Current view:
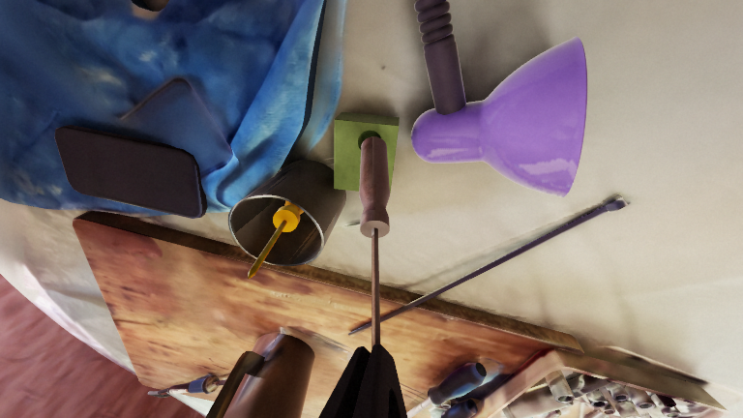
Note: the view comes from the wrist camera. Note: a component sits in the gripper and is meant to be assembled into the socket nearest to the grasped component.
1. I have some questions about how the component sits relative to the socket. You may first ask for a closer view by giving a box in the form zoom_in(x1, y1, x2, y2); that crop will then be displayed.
zoom_in(310, 130, 440, 260)
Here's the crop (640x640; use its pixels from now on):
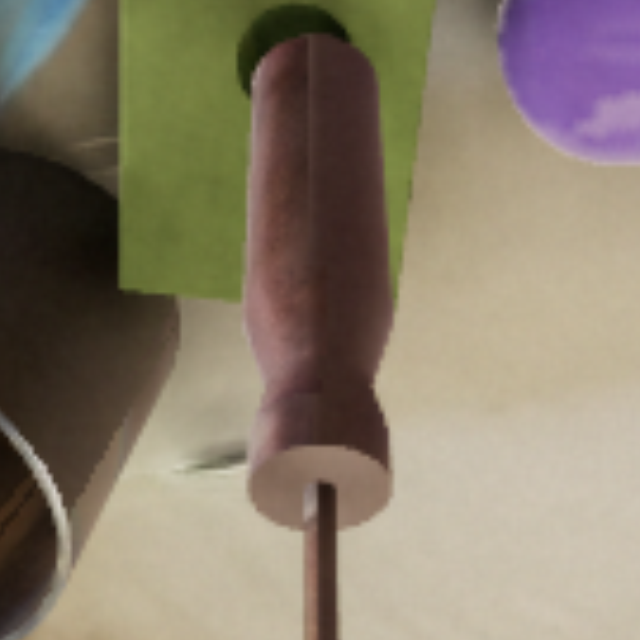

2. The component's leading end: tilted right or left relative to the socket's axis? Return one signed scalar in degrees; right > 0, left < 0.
-11

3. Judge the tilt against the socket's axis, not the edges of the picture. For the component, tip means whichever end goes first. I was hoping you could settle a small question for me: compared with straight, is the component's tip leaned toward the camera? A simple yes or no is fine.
Yes

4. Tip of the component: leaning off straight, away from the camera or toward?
Toward

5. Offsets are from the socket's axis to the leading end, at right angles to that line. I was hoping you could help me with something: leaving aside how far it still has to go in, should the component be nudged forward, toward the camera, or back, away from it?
back

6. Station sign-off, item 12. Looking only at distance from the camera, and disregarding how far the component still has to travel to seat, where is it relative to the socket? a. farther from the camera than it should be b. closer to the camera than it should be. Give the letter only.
b

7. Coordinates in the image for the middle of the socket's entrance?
[296, 64]

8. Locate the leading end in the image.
[315, 75]

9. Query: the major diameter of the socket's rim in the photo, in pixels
122

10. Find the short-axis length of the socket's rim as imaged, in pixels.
118

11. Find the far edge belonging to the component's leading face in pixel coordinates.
[298, 116]

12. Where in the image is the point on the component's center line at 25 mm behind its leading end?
[316, 169]

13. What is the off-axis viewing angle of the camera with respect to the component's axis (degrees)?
35

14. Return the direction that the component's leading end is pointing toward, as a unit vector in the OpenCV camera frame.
[0.00, -0.75, 0.66]

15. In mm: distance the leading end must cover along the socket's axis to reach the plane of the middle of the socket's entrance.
Unclear from this far: roughly 6 to 31 mm. A closer look would help.

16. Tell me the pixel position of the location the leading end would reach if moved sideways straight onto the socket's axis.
[289, 86]

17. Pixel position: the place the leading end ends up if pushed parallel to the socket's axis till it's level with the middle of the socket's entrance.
[321, 54]
